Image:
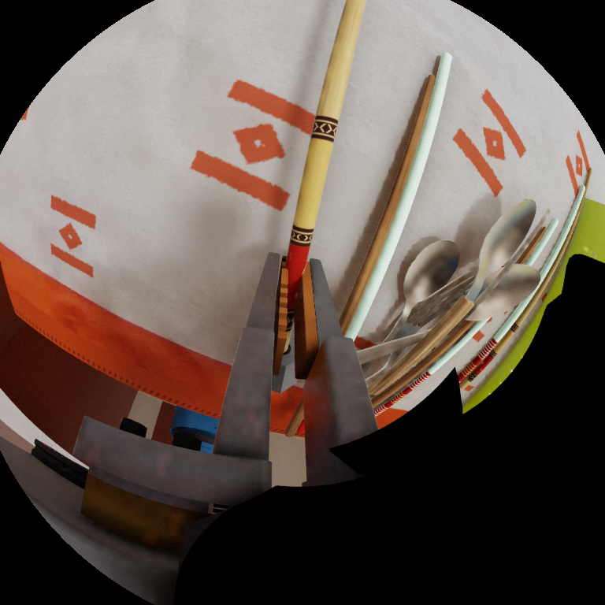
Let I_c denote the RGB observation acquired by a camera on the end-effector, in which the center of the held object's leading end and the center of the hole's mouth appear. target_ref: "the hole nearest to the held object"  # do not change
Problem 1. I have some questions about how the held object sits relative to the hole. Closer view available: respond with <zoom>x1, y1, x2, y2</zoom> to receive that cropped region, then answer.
<zoom>210, 300, 310, 400</zoom>
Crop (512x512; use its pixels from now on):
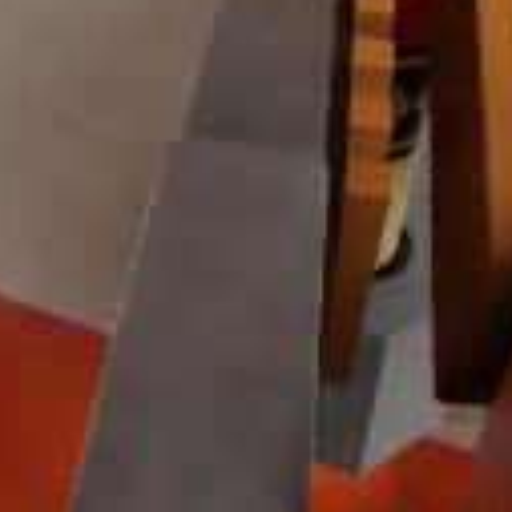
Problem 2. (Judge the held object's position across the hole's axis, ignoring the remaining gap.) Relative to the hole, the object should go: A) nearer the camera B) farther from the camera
B
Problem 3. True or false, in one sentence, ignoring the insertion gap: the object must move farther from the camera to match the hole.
True, it must move farther from the camera.
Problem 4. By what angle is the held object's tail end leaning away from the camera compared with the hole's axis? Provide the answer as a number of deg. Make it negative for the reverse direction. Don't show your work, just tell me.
1
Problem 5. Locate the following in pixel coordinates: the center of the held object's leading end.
x=354, y=246
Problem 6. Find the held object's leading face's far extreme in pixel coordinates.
x=359, y=218
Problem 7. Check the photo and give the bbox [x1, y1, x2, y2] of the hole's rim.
[313, 207, 412, 281]
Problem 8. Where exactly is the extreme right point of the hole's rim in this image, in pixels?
x=413, y=252
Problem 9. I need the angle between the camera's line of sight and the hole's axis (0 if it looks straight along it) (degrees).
43
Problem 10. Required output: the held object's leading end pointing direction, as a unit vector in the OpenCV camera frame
[-0.19, 0.81, 0.56]
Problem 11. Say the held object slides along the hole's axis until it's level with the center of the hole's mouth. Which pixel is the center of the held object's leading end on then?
x=351, y=266
